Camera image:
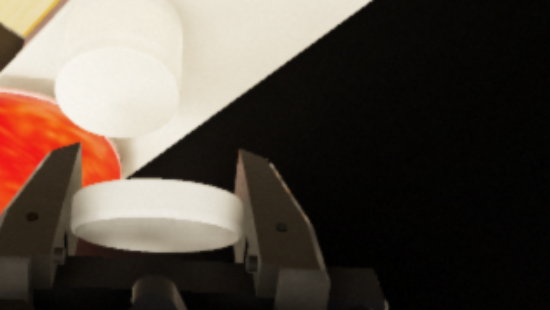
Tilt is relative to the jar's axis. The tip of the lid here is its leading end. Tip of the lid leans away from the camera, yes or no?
No
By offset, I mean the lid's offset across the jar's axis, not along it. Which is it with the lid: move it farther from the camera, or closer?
Move it farther from the camera, 4 mm.
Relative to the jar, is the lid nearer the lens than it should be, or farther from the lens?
Nearer
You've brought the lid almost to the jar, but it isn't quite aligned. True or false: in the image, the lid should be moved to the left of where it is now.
True
